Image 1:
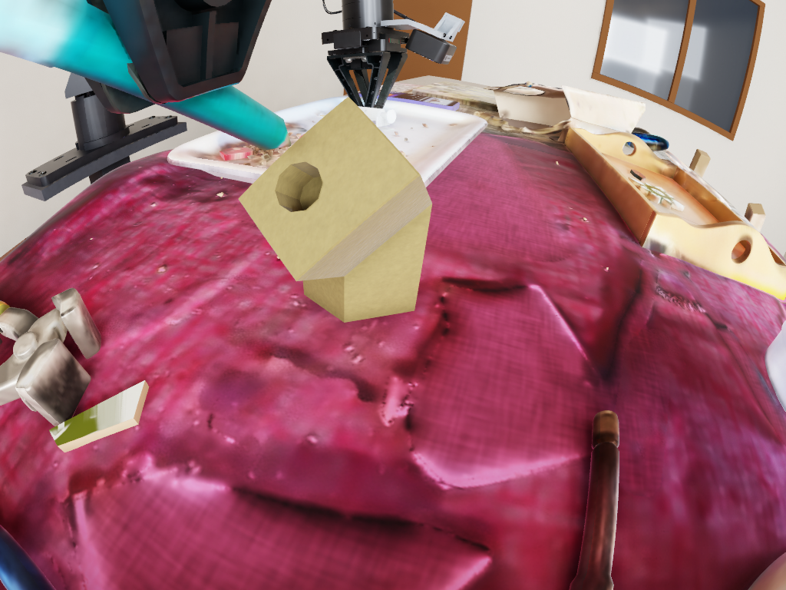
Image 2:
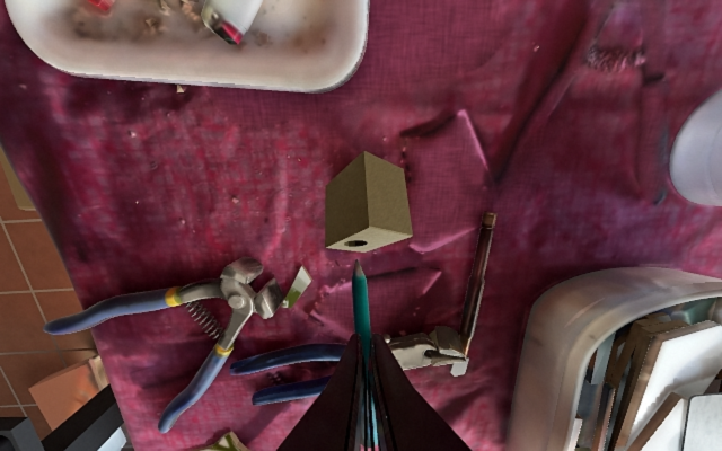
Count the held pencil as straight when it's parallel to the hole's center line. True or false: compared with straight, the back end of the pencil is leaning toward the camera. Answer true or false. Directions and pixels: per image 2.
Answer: false
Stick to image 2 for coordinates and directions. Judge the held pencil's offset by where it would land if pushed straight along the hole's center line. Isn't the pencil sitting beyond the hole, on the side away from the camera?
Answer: No
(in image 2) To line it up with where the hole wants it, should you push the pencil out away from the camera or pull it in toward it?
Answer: Push out
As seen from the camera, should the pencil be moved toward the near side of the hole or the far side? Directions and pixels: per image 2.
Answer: far
